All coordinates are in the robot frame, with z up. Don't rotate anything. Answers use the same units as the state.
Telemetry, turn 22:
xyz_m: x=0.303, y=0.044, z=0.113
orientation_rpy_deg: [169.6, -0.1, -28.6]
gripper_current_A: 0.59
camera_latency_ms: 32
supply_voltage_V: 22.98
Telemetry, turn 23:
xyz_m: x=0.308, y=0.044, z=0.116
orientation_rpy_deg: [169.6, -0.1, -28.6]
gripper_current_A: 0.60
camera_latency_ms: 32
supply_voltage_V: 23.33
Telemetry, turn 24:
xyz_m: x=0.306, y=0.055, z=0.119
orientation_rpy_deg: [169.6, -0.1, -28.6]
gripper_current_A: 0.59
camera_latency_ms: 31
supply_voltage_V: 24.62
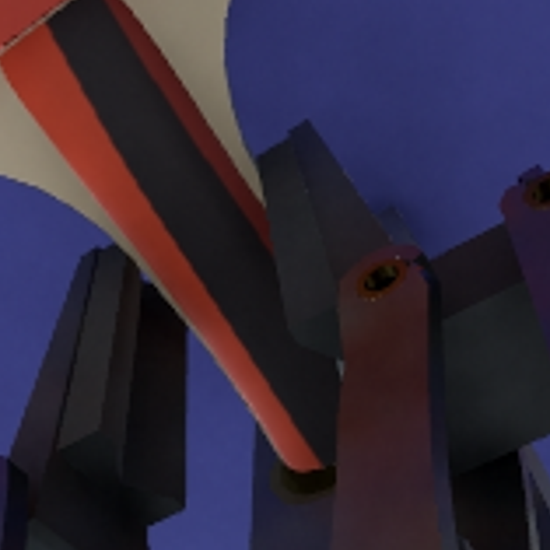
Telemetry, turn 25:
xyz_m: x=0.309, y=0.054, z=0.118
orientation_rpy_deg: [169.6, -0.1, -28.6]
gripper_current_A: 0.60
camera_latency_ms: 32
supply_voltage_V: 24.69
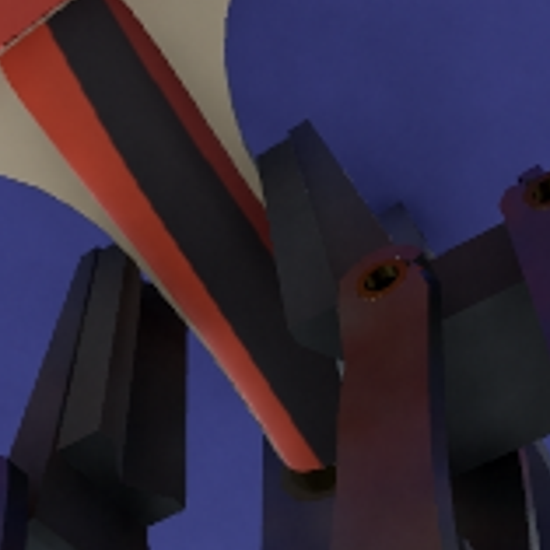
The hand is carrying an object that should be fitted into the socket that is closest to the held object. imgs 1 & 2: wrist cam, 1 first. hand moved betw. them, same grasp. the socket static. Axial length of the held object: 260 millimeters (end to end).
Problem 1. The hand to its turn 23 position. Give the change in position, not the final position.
x=-0.001, y=-0.010, z=-0.002
